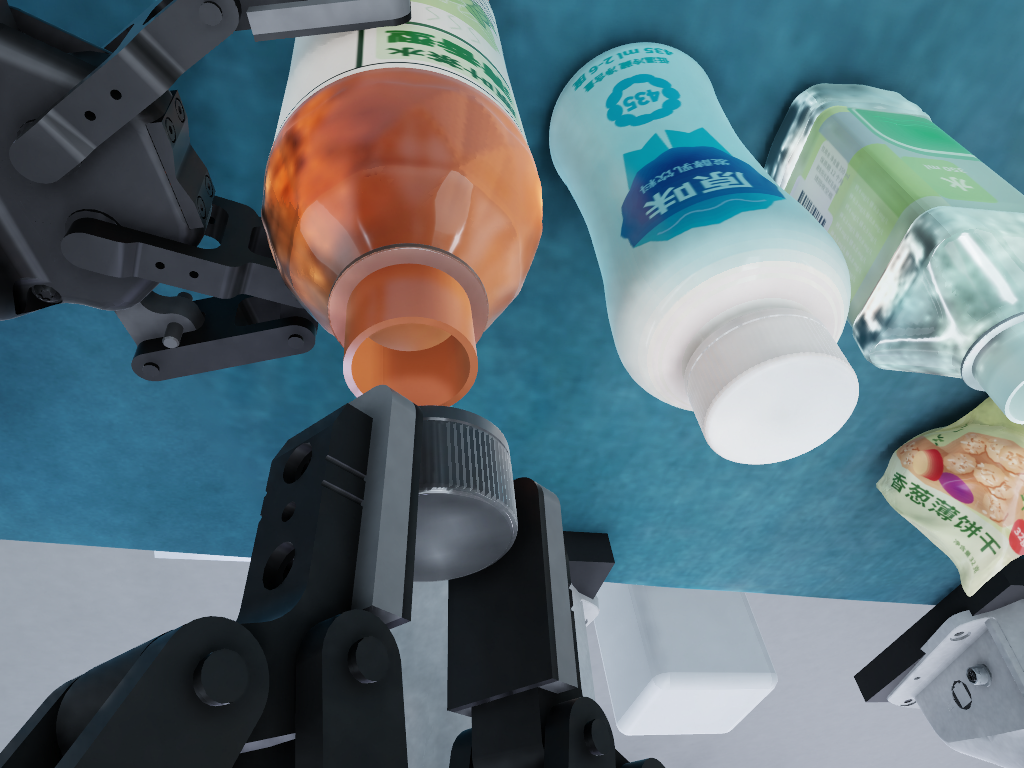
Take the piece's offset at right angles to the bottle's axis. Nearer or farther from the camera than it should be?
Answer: farther

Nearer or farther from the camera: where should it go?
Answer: nearer

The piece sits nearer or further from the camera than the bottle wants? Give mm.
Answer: Further, 8.7 mm.

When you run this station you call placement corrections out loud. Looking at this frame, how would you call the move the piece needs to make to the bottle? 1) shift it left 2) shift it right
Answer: 1

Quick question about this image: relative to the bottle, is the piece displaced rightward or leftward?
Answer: It's displaced rightward.

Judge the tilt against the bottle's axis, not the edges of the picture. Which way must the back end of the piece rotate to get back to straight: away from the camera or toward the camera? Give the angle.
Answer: Toward the camera, 4°

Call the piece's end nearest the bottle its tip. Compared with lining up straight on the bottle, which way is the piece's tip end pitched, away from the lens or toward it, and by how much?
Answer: Toward the lens, 4°
